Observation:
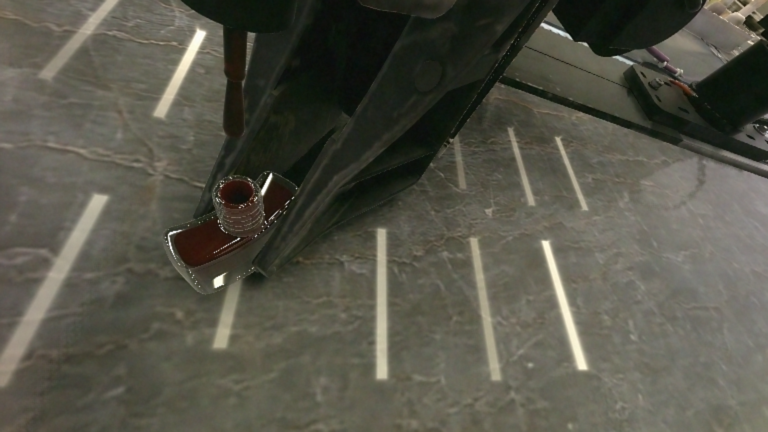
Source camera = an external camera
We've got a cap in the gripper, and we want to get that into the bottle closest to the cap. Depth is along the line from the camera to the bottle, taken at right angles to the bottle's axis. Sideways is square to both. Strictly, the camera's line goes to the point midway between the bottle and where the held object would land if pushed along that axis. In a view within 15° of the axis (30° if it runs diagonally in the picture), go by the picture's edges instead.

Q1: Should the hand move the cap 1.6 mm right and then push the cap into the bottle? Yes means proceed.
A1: No. That move goes the wrong way. Tilt the cap's tail end 7° left, pivoting on its bottom. Shift the cap 1.6 mm left. Then push it straight in.
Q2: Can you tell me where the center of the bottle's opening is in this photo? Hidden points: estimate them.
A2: (236, 192)
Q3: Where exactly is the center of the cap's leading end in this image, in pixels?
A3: (233, 132)
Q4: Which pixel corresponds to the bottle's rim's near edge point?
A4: (239, 204)
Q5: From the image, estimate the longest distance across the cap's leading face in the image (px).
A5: 22
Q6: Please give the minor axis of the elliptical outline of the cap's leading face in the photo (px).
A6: 14
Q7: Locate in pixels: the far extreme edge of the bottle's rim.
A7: (234, 180)
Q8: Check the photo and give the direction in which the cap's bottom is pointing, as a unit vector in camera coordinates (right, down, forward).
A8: [-0.41, 0.50, 0.76]
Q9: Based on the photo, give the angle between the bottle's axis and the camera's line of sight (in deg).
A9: 32
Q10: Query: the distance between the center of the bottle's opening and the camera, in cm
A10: 8.3 cm
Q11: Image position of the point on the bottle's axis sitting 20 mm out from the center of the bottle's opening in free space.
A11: (225, 138)
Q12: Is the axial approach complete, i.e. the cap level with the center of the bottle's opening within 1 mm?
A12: No
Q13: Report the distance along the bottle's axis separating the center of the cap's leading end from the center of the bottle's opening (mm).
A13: 21.0
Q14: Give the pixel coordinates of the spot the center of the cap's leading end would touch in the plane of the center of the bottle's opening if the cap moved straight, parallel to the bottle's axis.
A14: (243, 189)
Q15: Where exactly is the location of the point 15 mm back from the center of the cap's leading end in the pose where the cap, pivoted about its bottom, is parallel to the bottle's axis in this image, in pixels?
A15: (222, 65)
